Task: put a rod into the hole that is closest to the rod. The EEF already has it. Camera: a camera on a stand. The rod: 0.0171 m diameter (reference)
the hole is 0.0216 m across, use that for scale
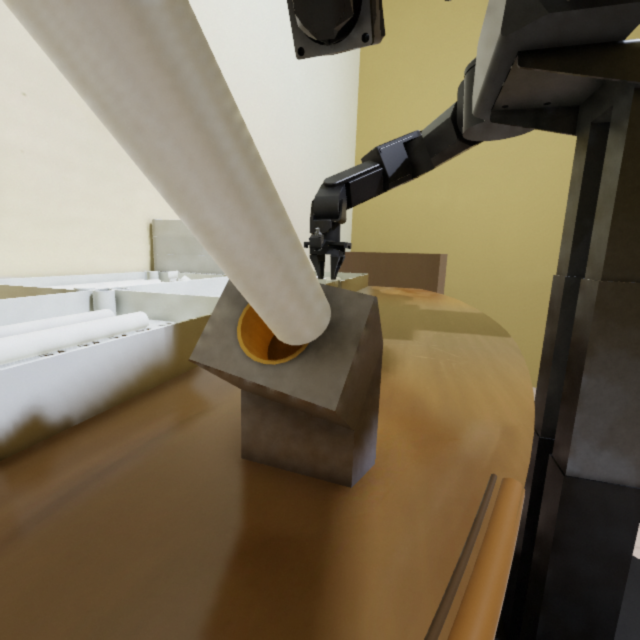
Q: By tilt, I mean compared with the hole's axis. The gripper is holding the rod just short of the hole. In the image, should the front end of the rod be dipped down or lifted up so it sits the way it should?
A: up

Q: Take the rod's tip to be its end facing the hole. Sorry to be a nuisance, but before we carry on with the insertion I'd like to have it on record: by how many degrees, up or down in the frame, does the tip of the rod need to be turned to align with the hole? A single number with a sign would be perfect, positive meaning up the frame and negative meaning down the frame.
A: +6°

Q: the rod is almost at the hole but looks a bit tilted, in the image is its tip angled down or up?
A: its tip is angled down.

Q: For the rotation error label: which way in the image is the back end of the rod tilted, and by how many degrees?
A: Left, 4°

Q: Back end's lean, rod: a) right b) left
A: b

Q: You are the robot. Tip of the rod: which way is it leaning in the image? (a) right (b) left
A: a

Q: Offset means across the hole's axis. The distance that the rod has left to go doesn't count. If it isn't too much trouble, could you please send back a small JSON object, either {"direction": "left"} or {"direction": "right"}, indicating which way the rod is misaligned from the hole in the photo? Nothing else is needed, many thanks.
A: {"direction": "right"}

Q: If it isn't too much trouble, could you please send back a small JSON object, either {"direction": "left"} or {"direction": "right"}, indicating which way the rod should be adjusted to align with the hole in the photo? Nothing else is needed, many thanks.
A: {"direction": "left"}

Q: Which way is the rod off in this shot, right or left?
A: It's off to the right.
